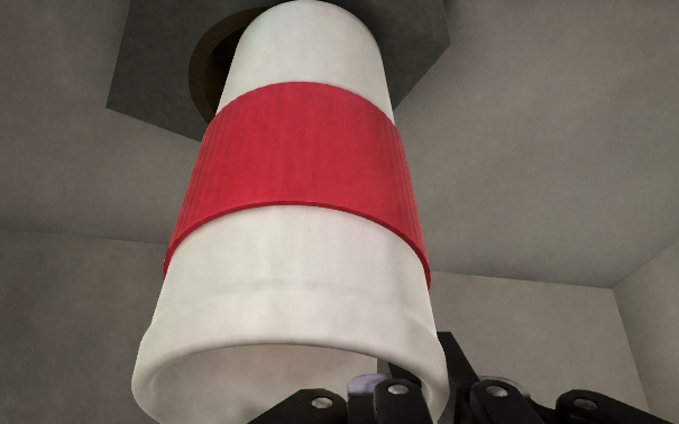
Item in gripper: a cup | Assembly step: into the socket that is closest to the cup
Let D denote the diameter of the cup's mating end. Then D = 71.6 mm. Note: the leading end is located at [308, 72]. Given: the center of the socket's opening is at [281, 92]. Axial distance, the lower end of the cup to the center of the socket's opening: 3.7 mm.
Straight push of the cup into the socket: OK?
Not yet. Swing the cup's tail end 4° away from the viewer, pivoting on its leading end. Move the cup 12.0 mm to the left and 16.2 mm away from the viewer. Then guide it straight in.
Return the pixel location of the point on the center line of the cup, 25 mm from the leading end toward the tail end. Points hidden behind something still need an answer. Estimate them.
[306, 107]
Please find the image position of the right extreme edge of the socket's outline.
[358, 99]
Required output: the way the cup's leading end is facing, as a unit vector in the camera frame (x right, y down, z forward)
[0.02, -0.82, 0.58]
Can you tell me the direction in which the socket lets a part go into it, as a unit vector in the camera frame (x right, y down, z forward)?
[0.02, -0.86, 0.52]
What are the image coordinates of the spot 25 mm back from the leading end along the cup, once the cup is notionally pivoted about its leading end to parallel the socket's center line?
[306, 110]
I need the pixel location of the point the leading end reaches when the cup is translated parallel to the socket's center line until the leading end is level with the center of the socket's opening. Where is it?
[308, 67]
